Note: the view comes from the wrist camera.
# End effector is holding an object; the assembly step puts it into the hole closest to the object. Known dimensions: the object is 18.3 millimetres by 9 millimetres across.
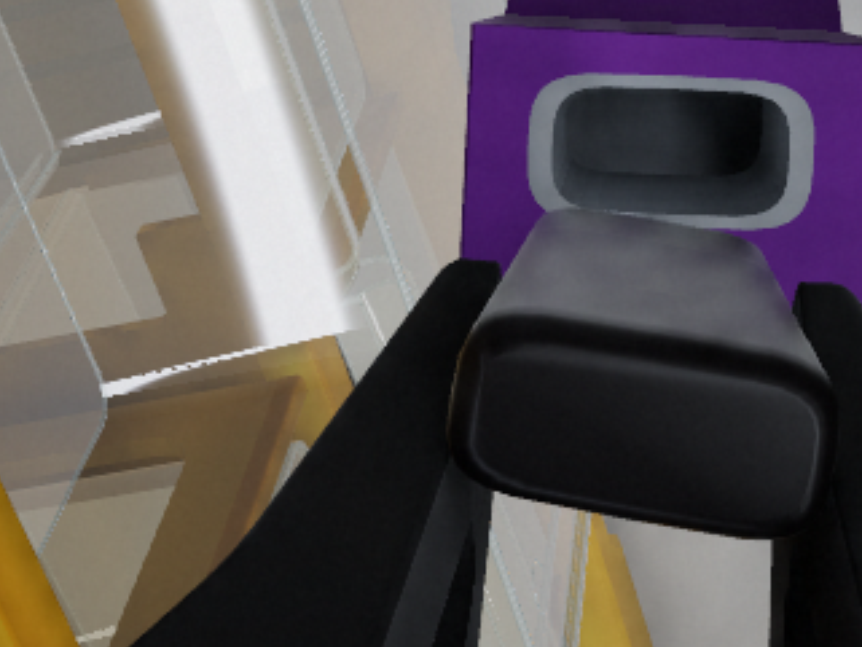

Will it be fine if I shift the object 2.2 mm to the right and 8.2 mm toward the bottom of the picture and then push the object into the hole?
Not yet. That move goes the wrong way. Roll the object 7° anticlockwise, as seen from its rear end. Shift the object 2.2 mm to the right and 8.2 mm toward the top of the picture. Then slide it straight in.
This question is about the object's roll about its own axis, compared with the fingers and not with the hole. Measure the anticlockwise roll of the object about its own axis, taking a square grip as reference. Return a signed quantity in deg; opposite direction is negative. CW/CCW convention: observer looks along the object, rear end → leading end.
-7
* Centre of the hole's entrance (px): (670, 151)
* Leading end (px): (645, 274)
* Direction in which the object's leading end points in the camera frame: [0.06, -0.04, 1.00]
